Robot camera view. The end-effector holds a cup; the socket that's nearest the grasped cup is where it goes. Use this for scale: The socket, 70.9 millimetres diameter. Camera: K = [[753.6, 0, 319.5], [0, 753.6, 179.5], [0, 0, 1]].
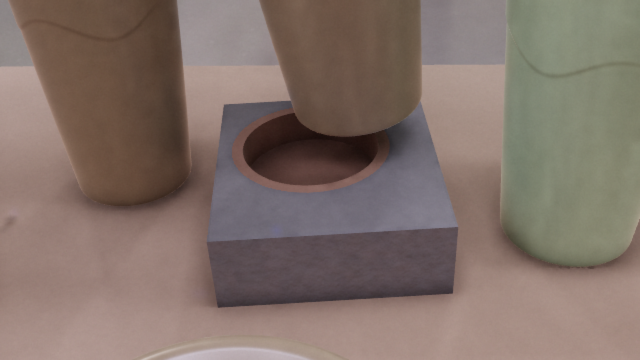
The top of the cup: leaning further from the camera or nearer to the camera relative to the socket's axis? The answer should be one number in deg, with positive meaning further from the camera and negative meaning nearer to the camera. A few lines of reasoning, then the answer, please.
Lower end at (357, 100)
50 mm back along its center line: (343, 12)
If it were straight, that would be at (356, 9)
The difference has a component of 1.7 px nearer to the camera
At about 0.84 px/mm, that's 1.7 / 0.84 = 2.0 mm
Its top leans asin(2.0 / 50) = 2° that way, so its lower end points further from the camera
So: -2
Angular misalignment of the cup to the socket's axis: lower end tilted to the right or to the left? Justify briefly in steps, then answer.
Lower end at (357, 100)
50 mm back along its center line: (343, 12)
If it were straight, that would be at (356, 9)
The difference has a component of 13.0 px to the left
At about 2.09 px/mm, that's 13.0 / 2.09 = 6.2 mm
Its top leans asin(6.2 / 50) = 7° that way, so its lower end points to the right
So: Right
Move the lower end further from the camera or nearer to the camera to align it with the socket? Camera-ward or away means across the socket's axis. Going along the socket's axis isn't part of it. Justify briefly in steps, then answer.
Lower end at (357, 100), socket at (310, 145)
Gap along the axis ≈ 19.9 mm
Pushed straight in, it lands at (358, 133)
Its miss has a component of 10.2 px further from the camera
Scale that way ≈ 1.02 px/mm
Offset = 10.2 / 1.02 = 10.0 mm
So: Nearer
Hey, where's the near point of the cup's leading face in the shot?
(361, 137)
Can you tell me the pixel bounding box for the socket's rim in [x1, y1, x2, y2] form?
[242, 111, 378, 185]
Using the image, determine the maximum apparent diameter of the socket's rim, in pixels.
136
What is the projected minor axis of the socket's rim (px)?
74
